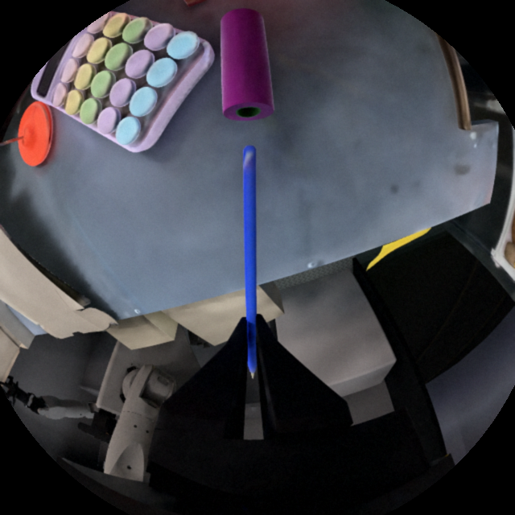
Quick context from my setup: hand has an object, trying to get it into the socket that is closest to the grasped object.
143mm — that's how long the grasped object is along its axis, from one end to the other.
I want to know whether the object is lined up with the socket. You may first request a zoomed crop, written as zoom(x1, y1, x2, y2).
zoom(180, 20, 340, 180)
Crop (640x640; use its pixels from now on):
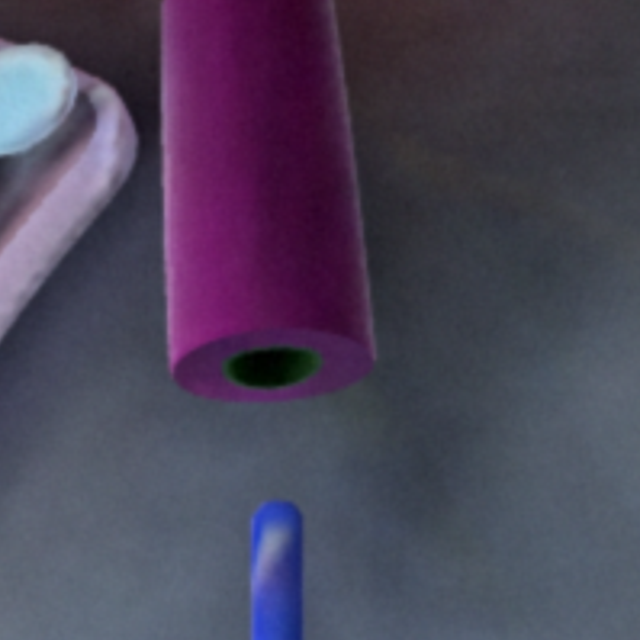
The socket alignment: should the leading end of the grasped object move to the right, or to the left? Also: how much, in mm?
0 mm
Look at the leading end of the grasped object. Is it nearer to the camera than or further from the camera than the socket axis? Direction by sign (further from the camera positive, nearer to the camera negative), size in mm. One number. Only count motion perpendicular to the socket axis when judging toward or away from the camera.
10
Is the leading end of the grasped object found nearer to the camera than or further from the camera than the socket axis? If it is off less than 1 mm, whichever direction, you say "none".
Further
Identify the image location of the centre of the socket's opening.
(273, 369)
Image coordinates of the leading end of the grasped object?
(277, 501)
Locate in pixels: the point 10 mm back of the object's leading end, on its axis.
(277, 585)
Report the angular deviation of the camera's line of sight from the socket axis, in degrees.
67 deg
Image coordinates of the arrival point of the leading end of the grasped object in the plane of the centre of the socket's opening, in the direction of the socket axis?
(270, 400)
